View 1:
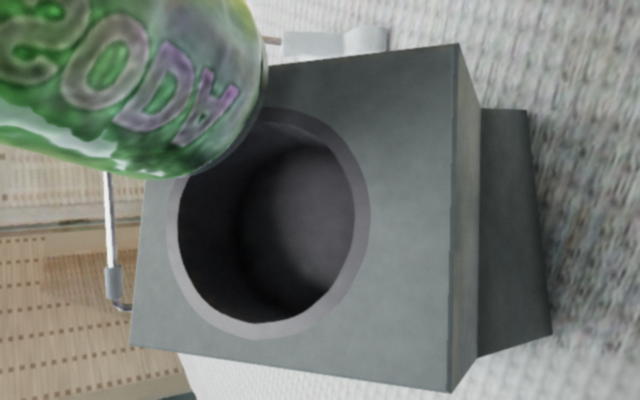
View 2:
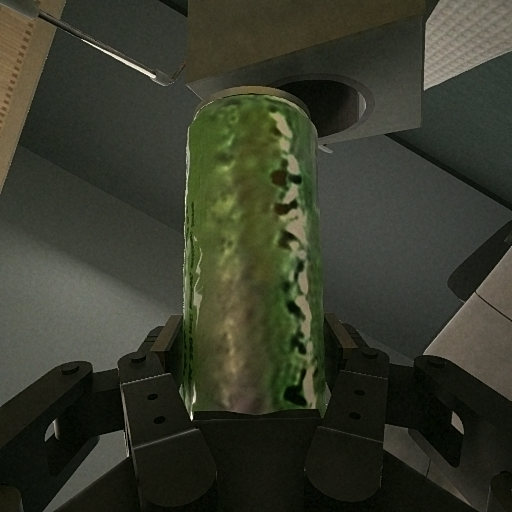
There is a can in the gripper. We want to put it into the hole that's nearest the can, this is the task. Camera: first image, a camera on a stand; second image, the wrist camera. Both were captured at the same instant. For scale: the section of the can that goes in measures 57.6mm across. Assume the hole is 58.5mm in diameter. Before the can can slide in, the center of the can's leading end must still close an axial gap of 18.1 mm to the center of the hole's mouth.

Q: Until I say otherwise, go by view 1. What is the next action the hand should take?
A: Shift the can 28.0 mm toward the bottom of the picture and 26.5 mm toward the viewer. Then push it straight in.
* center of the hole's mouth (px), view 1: [258, 220]
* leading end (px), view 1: [185, 86]
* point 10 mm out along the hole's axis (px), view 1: [240, 216]
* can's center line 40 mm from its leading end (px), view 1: [64, 16]
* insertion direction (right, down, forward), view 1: [0.39, 0.14, 0.91]
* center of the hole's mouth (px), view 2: [307, 114]
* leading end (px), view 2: [252, 121]
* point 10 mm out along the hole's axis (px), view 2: [307, 132]
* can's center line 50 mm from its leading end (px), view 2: [252, 230]
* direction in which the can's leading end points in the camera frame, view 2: [-0.01, -0.99, 0.14]
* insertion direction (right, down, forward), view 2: [0.01, -0.99, 0.12]
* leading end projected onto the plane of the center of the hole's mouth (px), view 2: [252, 84]
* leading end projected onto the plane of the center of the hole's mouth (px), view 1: [222, 106]
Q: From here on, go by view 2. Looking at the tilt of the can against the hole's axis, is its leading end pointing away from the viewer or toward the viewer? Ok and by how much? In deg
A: away, 1 degree
